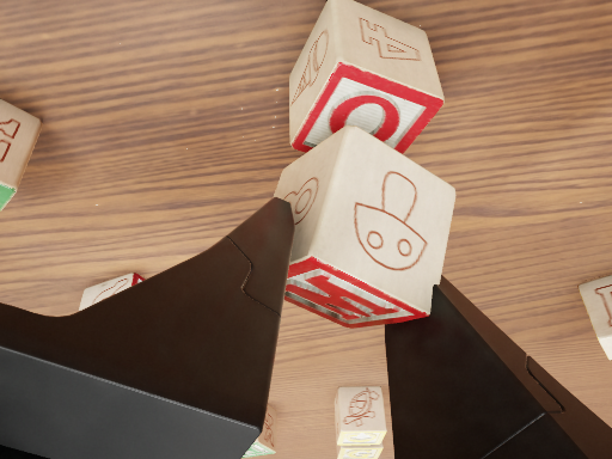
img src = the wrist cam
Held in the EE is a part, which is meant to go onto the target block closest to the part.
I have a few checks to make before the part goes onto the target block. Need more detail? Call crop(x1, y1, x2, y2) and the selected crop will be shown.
crop(200, 0, 550, 350)
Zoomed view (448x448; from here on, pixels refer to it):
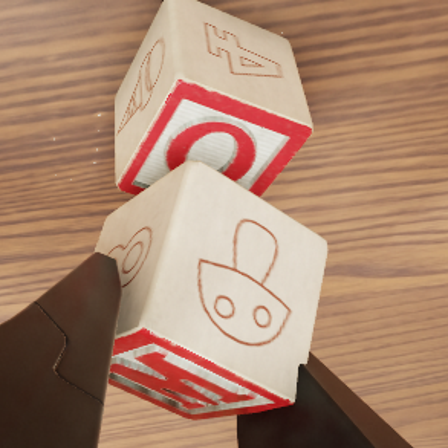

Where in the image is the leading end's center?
(212, 228)

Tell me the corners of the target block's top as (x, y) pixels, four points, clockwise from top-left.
(177, 75), (318, 128), (237, 228), (112, 190)

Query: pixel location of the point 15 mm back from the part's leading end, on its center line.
(192, 301)

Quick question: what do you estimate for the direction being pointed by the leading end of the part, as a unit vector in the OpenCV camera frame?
[0.27, -0.88, 0.40]

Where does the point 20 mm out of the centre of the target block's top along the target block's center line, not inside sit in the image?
(221, 235)

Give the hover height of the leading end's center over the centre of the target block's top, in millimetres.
20.0 mm

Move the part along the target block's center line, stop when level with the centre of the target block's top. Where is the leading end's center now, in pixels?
(202, 153)

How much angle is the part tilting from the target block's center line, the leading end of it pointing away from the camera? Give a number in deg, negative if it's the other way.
-10

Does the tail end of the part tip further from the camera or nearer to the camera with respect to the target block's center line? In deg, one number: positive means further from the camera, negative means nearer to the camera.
10

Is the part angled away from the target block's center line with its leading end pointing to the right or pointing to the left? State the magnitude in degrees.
right, 19 degrees

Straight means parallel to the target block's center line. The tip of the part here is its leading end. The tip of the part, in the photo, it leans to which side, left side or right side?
right

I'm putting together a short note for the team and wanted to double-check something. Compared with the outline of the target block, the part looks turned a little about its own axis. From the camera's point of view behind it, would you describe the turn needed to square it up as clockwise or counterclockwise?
Counterclockwise

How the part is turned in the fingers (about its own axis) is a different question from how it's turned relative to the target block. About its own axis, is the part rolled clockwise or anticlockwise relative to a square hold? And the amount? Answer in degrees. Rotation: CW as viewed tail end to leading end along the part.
clockwise, 10 degrees

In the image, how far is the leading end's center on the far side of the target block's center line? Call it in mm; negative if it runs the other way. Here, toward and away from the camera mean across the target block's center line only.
-2.2

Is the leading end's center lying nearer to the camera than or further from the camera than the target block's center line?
nearer
